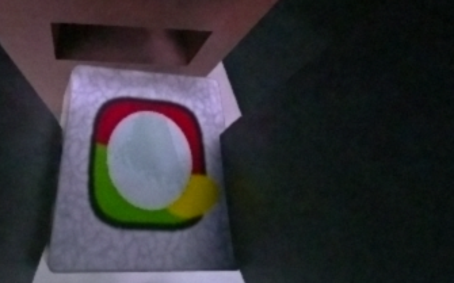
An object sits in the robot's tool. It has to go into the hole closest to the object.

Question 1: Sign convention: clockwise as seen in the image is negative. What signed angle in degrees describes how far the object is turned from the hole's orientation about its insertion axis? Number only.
-7
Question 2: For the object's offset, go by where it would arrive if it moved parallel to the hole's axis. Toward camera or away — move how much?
7 mm toward the camera.
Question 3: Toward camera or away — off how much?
7 mm away from the camera.
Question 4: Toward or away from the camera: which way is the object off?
Away from the camera
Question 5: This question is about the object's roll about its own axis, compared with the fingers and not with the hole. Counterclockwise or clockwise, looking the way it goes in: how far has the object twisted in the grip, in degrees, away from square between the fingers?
clockwise, 13 degrees
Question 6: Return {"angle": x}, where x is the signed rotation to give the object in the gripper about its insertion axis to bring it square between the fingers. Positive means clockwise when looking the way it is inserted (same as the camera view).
{"angle": -13}
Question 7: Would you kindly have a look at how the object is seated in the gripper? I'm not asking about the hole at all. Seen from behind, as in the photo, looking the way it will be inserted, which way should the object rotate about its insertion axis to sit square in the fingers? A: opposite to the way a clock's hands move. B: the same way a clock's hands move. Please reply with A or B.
A
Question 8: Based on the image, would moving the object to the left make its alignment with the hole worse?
No
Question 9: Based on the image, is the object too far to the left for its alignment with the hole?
No
